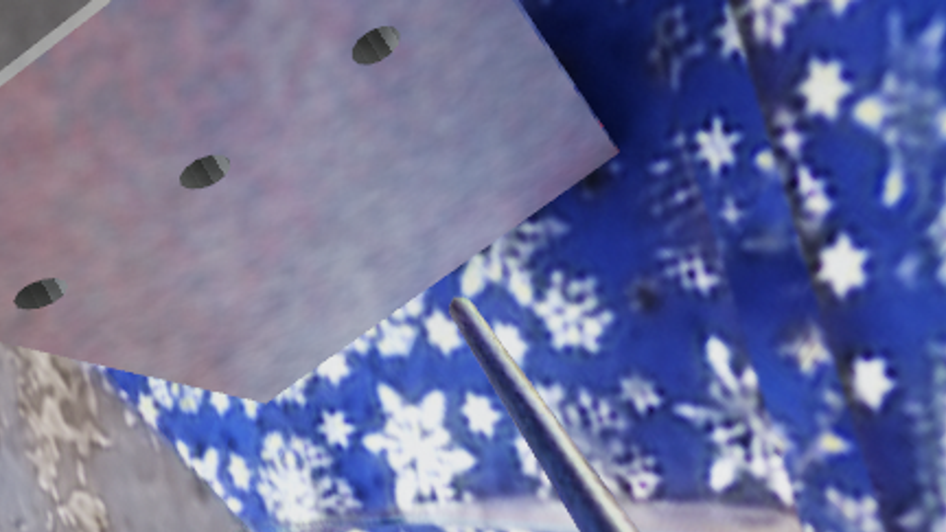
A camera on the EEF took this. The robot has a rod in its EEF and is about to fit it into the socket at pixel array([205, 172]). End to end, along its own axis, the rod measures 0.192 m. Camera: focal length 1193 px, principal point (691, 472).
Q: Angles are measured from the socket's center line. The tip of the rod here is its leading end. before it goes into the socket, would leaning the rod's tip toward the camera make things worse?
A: no

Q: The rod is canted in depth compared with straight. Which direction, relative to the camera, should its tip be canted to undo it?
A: Toward the camera

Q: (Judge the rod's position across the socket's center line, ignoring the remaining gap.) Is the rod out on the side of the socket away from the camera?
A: Yes

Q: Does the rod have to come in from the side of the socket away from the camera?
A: Yes

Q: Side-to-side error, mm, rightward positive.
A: 14.2 mm

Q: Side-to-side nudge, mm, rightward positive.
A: -14.2 mm
